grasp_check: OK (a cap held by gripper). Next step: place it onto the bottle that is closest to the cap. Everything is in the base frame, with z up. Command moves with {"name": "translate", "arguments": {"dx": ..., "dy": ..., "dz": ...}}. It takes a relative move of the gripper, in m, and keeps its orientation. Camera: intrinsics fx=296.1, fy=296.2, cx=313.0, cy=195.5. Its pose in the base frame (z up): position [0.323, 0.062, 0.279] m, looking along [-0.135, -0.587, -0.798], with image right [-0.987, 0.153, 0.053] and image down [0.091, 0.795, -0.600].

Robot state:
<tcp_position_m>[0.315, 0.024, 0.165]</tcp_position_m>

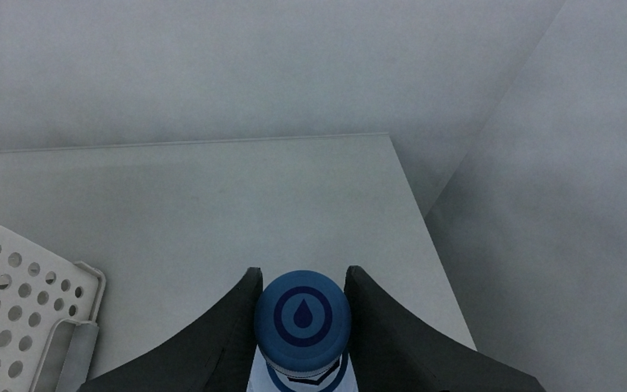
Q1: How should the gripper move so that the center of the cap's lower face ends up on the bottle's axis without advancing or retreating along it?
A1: {"name": "translate", "arguments": {"dx": -0.002, "dy": 0.004, "dz": 0.000}}
